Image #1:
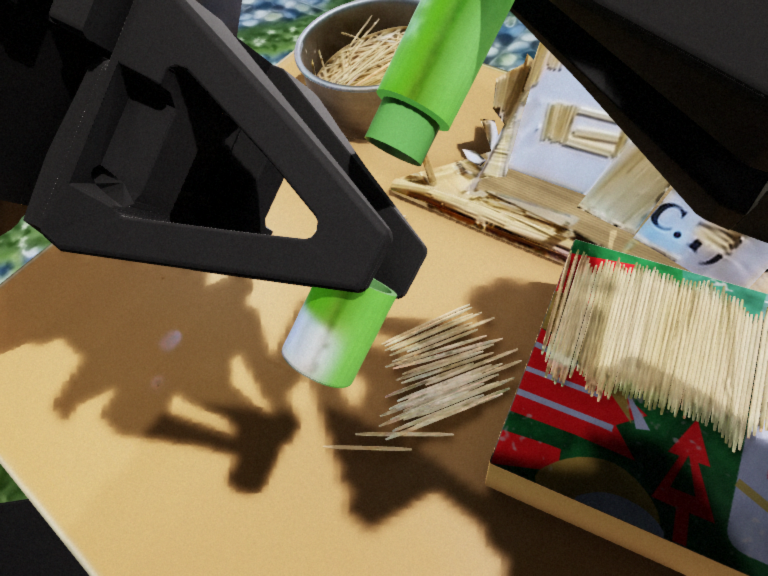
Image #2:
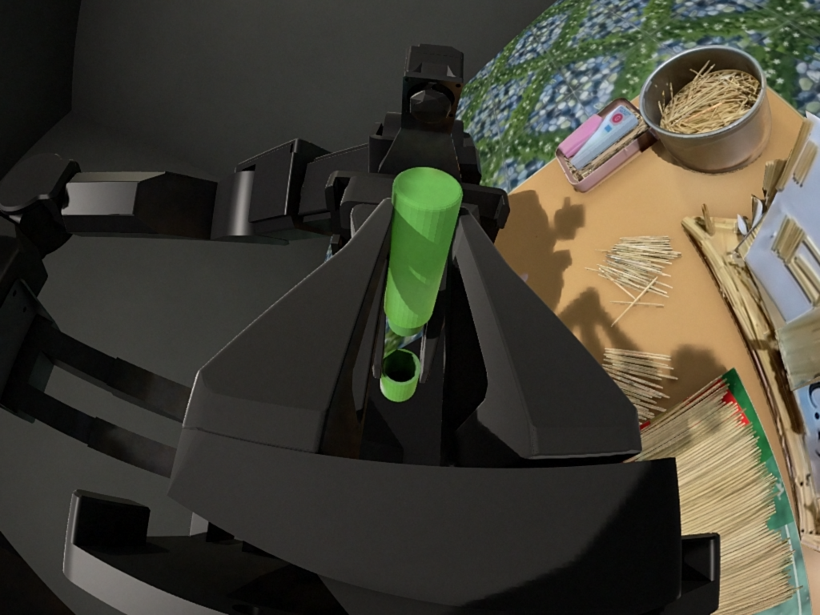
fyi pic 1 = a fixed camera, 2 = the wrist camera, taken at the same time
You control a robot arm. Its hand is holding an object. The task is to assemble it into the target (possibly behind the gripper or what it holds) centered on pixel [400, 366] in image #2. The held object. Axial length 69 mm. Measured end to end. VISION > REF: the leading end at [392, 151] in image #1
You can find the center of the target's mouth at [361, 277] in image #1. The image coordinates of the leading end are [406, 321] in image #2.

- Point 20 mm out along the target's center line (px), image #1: [399, 200]
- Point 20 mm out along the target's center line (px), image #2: [403, 347]
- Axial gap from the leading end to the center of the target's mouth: 29.3 mm
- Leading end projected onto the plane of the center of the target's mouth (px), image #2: [401, 353]
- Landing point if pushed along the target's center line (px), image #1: [337, 264]
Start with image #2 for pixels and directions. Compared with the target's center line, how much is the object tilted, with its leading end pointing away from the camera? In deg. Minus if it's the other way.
0
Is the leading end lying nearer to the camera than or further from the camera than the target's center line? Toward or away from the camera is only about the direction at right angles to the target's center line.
Further
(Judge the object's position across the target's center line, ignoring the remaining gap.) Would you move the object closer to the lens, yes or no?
Yes
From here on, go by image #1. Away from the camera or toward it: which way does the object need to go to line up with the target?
toward
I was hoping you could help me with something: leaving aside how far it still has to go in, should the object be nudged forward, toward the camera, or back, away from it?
forward
